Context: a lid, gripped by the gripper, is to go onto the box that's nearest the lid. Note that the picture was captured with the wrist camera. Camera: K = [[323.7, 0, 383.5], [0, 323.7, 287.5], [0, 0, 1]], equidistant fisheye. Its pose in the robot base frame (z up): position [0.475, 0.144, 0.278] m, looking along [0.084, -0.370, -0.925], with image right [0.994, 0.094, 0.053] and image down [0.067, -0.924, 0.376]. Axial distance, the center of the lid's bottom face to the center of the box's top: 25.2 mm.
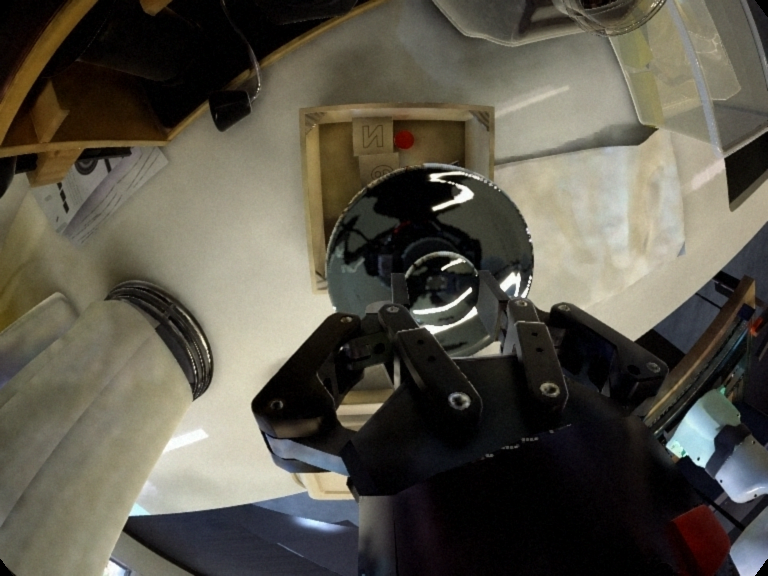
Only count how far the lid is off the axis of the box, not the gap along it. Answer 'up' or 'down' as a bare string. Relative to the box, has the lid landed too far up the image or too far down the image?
down
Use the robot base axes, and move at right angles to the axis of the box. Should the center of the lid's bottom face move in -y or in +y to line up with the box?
+y
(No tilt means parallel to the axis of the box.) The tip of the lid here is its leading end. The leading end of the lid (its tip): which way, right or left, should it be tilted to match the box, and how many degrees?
Left, 2.4°
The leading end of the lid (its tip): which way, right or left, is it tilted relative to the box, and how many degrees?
Right, 2.4°
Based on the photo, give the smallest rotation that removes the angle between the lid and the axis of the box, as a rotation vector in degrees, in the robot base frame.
[1, 2, 0]
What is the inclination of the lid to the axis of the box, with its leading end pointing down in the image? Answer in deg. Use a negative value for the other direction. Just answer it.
+0.8
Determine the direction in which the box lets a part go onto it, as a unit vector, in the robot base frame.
[0.00, 0.00, -1.00]
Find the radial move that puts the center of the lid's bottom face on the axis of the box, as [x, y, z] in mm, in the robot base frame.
[-20.1, 37.9, 0.0]
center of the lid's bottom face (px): [430, 267]
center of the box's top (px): [401, 199]
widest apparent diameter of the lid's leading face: 199 px
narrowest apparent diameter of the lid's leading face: 189 px
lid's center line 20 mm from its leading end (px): [436, 278]
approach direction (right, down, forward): [-0.05, -0.38, 0.93]
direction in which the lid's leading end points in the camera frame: [-0.01, -0.36, 0.93]
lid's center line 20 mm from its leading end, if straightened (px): [437, 279]
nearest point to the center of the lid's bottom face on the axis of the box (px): [406, 204]
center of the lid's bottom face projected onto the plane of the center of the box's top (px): [424, 256]
